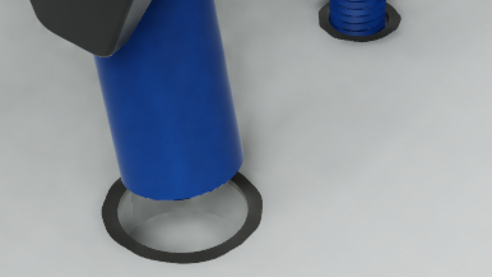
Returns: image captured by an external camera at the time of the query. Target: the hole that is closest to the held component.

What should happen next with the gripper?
Tilt the held component's upper end 8° right and 7° closer to the camera, pivoting on its leading end. Then guide it straight in.
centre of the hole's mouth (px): (182, 209)
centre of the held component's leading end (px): (182, 167)
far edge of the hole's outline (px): (181, 167)
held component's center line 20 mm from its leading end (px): (154, 34)
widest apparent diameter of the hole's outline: 131 px
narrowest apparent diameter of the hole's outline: 84 px
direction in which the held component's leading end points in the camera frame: [0.17, 0.84, 0.51]
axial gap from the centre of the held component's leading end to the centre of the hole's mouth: 7 mm
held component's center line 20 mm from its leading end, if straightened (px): (177, 41)
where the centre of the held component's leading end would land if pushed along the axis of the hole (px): (184, 209)
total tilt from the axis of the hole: 10°
